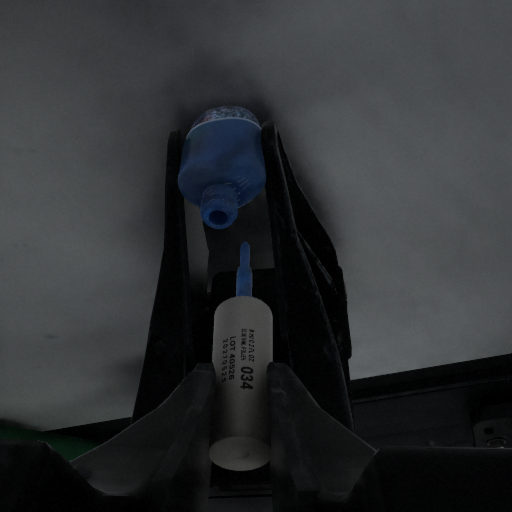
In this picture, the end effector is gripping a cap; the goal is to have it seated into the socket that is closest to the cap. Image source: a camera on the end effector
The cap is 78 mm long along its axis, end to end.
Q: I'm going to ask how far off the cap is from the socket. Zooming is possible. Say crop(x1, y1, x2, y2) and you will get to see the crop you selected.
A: crop(180, 200, 330, 350)
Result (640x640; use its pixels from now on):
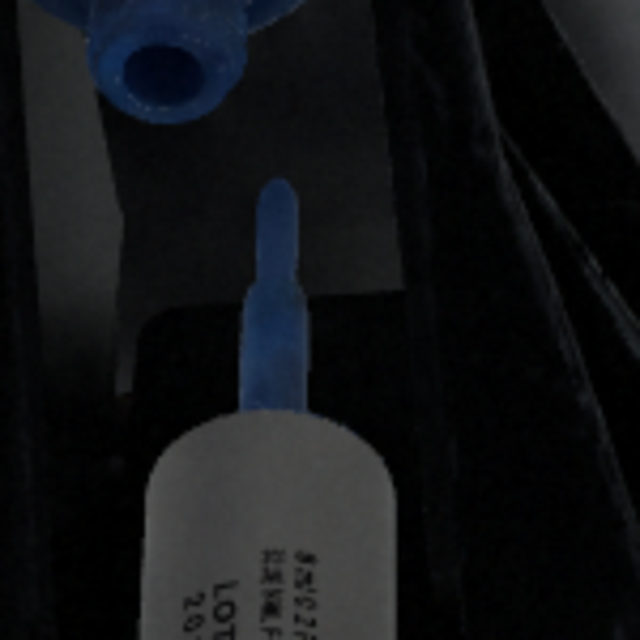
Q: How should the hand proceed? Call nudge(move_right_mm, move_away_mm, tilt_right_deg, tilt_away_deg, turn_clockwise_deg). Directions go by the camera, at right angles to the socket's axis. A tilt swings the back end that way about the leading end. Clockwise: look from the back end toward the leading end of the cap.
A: nudge(-9.4, -5.5, 0, 8, 0)
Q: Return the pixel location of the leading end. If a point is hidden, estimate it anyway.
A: (278, 184)
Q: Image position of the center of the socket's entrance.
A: (163, 76)
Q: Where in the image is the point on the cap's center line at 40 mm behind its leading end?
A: (269, 561)
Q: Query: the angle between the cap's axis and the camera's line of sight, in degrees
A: 38°
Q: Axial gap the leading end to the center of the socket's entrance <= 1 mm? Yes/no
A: No
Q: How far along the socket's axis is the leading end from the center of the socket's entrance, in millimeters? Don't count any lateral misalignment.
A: 5.8 mm
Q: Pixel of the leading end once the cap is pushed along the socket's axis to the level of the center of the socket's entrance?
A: (279, 133)
